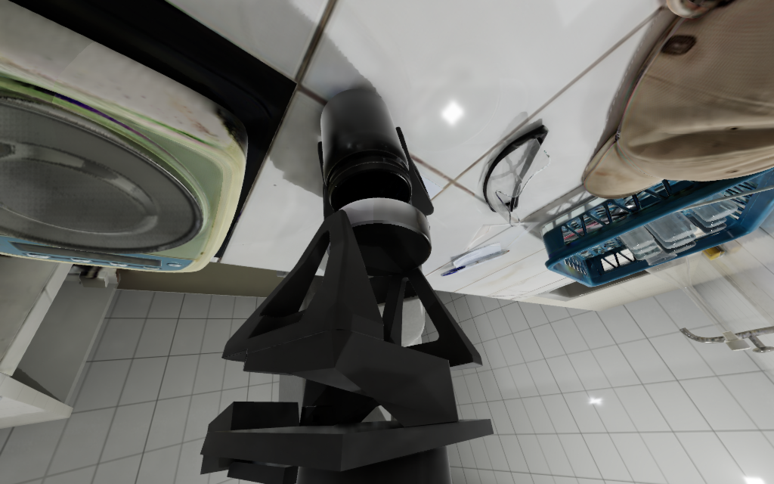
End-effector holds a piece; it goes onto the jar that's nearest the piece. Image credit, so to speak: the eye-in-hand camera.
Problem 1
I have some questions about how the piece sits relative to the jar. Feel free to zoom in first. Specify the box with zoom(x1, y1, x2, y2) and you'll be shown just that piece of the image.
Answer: zoom(290, 100, 460, 270)
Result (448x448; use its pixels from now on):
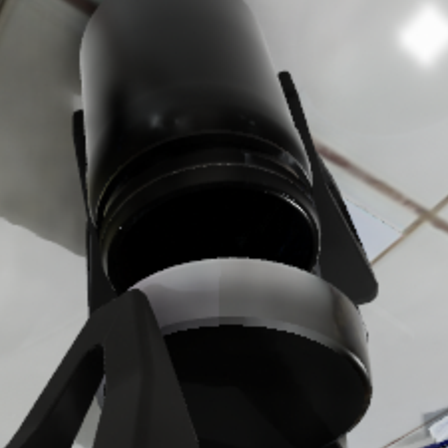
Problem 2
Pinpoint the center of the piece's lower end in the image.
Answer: [235, 349]
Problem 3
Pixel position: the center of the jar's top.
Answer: [216, 265]
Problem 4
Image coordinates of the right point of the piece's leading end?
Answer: [366, 341]
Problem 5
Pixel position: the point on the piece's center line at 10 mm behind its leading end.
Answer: [234, 382]
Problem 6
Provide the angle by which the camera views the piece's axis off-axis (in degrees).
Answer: 53 degrees
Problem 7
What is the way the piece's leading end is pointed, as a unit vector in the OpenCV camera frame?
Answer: [-0.01, -0.82, 0.57]
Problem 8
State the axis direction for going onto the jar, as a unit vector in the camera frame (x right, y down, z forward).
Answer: [-0.19, -0.84, 0.51]
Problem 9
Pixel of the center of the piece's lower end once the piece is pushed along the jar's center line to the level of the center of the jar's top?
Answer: [218, 271]
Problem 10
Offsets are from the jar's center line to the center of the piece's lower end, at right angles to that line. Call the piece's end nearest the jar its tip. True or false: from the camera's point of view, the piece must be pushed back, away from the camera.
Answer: False
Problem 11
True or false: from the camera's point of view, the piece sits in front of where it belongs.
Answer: False
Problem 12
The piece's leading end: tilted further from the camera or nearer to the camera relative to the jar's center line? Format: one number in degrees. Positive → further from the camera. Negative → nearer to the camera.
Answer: 5
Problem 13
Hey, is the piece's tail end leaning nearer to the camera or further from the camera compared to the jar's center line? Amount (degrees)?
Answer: nearer, 5 degrees
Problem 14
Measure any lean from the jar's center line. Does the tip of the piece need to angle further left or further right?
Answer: Further left
